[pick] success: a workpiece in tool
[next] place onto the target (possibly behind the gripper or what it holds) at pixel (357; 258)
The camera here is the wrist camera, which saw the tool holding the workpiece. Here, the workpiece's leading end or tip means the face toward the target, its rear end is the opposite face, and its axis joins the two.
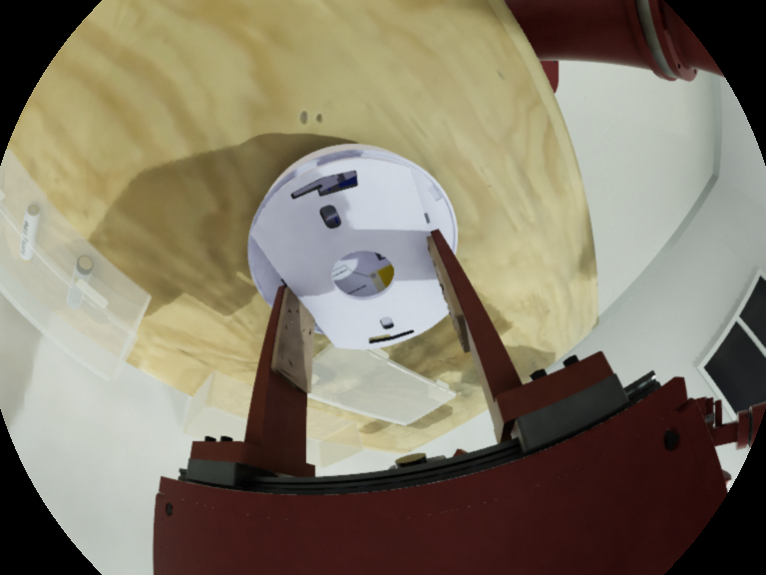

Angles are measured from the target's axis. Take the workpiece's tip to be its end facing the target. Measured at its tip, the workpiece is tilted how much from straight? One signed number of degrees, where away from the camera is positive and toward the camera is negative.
-2°
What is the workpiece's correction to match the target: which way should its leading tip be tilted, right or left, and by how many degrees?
Left, 9 degrees
